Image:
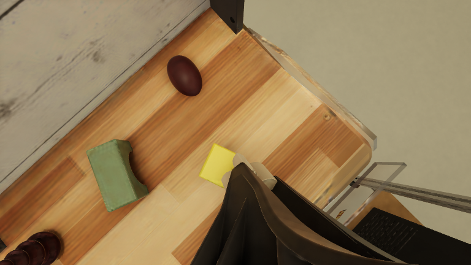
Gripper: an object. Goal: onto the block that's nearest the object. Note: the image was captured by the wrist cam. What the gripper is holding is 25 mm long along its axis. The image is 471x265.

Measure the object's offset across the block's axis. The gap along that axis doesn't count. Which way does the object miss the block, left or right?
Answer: right
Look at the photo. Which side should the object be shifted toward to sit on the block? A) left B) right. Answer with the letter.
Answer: A
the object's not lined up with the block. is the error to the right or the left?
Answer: to the right
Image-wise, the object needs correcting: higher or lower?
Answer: Higher
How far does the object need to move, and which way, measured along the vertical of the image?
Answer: 3 mm toward the top
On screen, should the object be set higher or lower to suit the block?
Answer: higher
